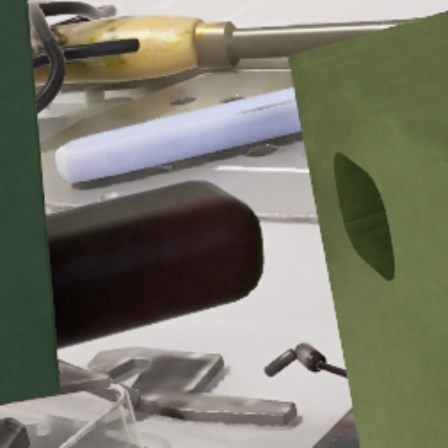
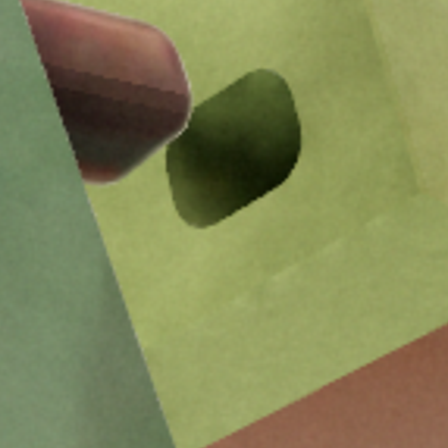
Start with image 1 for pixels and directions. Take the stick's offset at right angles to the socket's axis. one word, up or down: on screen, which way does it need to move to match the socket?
down

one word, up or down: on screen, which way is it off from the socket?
up

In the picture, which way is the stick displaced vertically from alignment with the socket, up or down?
Up

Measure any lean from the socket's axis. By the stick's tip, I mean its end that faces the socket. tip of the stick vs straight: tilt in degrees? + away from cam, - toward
+9°

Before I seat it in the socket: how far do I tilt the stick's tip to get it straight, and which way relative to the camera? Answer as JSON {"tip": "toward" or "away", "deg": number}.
{"tip": "toward", "deg": 9}

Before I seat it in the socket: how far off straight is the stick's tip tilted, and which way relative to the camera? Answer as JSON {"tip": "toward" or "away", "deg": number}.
{"tip": "away", "deg": 9}

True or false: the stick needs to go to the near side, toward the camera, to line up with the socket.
True

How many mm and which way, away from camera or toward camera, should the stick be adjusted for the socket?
0.7 mm toward the camera.

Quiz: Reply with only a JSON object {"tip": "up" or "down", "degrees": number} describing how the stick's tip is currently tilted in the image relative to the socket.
{"tip": "down", "degrees": 3}

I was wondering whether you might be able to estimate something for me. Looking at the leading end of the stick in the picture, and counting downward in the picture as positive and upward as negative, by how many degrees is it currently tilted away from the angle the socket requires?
+3°
